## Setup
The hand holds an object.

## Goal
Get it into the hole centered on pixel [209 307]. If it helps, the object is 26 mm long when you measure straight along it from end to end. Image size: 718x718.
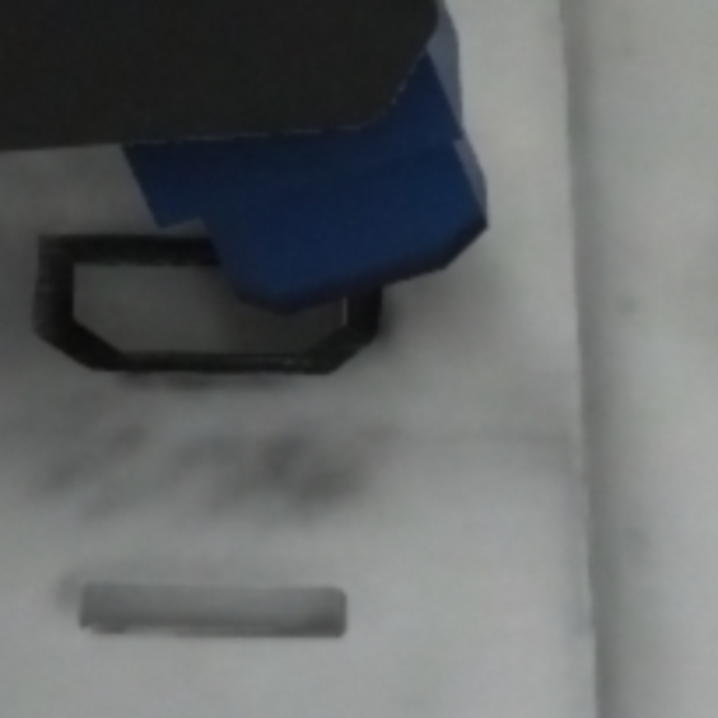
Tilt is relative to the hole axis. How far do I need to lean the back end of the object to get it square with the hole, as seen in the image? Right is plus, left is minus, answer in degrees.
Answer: 22°

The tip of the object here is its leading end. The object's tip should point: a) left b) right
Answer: a

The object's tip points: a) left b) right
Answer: b

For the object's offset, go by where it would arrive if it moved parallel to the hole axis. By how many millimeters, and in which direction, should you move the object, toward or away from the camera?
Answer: 3 mm away from the camera

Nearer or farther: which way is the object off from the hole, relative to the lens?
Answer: Nearer

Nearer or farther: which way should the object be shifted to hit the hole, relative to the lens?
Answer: Farther

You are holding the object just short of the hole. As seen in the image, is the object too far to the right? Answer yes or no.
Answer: Yes

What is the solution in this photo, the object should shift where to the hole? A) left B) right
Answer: A

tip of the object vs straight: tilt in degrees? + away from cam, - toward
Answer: -5°

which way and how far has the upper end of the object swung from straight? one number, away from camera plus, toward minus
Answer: +5°
